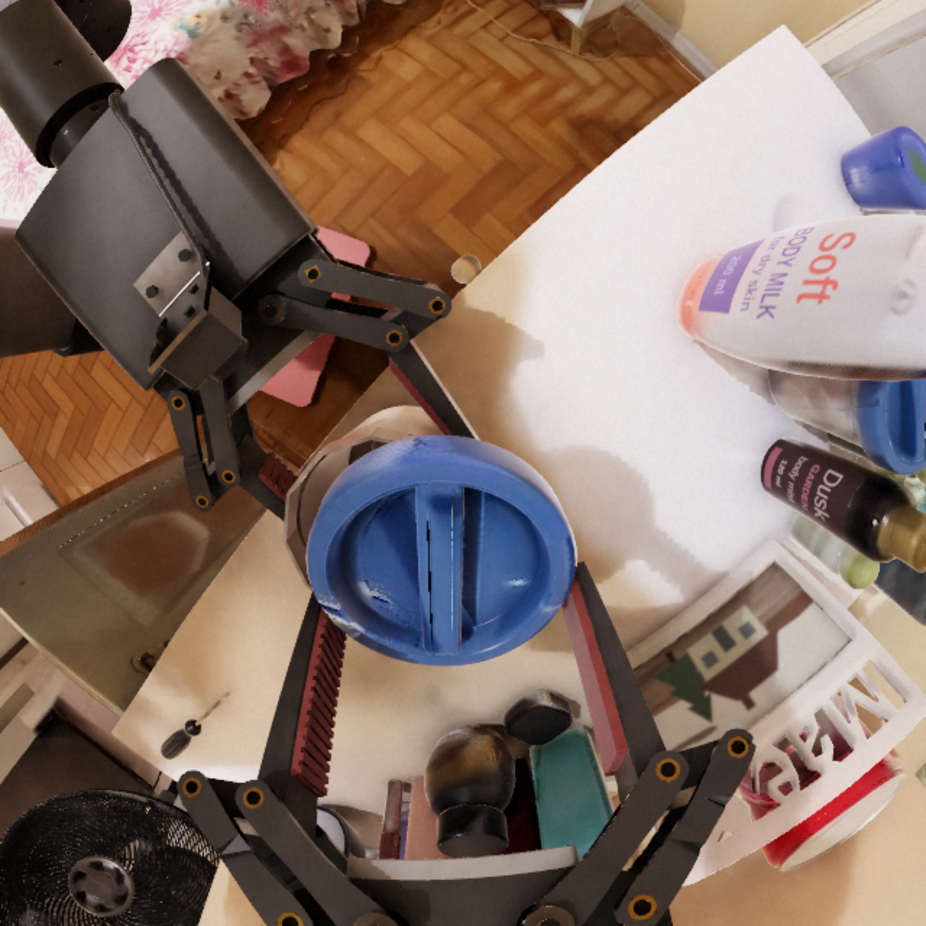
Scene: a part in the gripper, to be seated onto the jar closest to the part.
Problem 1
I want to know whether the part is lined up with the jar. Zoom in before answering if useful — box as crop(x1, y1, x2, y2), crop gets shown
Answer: crop(150, 320, 660, 830)
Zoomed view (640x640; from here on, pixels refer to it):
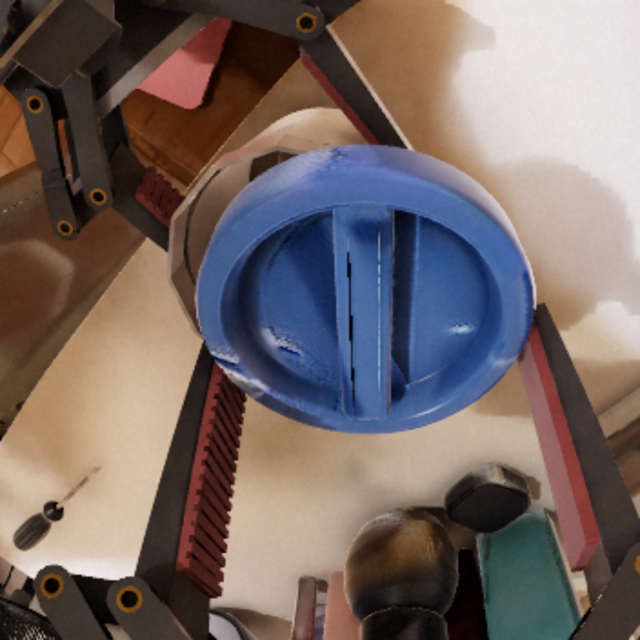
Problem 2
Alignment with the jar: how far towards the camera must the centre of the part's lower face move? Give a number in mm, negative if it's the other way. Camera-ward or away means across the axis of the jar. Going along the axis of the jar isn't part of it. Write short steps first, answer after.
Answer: Leading end at (364, 288), jar at (291, 276)
Gap along the axis ≈ 8.6 mm
Pushed straight on, it lands at (365, 274)
Its miss has a component of 15.7 px towards the camera
Scale that way ≈ 3.06 px/mm
Offset = 15.7 / 3.06 = 5.1 mm
Answer: -5.1
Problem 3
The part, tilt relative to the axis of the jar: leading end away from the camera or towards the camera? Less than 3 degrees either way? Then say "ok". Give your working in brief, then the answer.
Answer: Leading end at (364, 288)
10 mm back along its center line: (364, 311)
If it were straight, that would be at (363, 306)
The difference has a component of 5.2 px away from the camera
At about 3.32 px/mm, that's 5.2 / 3.32 = 1.6 mm
Its tail end leans asin(1.6 / 10) = 9° that way, so its leading end points towards the camera
Answer: towards
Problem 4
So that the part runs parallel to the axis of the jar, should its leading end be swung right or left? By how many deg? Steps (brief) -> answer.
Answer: Leading end at (364, 288)
10 mm back along its center line: (364, 311)
If it were straight, that would be at (363, 306)
The difference has a component of 2.0 px right
At about 3.85 px/mm, that's 2.0 / 3.85 = 0.5 mm
Its tail end leans asin(0.5 / 10) = 3° that way, so its leading end points left
Answer: 3 degrees right
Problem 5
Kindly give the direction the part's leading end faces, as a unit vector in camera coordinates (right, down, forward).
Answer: [-0.04, -0.44, 0.90]
